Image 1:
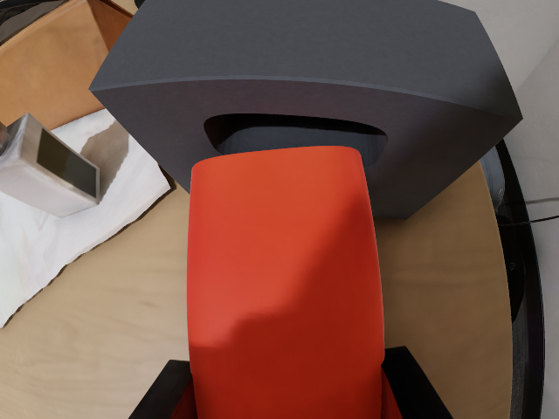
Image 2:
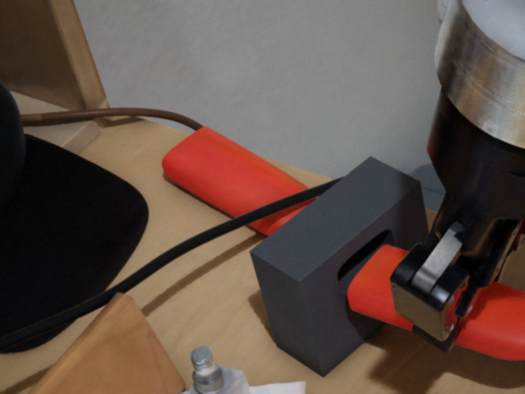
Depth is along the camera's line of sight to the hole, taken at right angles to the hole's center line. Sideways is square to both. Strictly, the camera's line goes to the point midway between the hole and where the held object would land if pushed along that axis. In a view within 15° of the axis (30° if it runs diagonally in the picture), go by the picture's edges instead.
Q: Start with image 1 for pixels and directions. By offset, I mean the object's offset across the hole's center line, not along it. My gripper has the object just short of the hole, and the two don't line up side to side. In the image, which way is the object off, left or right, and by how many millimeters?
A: Left, 3.3 mm
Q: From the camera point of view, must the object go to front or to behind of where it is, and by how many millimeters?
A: To front, 6.1 mm
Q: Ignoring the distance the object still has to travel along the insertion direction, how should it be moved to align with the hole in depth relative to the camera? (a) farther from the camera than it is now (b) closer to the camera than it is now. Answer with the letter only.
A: b
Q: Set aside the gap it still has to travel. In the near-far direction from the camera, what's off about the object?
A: It's too far from the camera.
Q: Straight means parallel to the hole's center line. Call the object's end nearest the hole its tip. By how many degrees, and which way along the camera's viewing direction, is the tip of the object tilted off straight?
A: 4° away from the camera
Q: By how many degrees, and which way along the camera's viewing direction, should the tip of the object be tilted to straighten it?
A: 4° toward the camera
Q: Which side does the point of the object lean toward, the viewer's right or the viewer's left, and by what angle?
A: The viewer's left, 10°
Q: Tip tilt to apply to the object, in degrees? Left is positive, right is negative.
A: -10°
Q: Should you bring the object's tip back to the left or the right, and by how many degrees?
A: The right, 10°
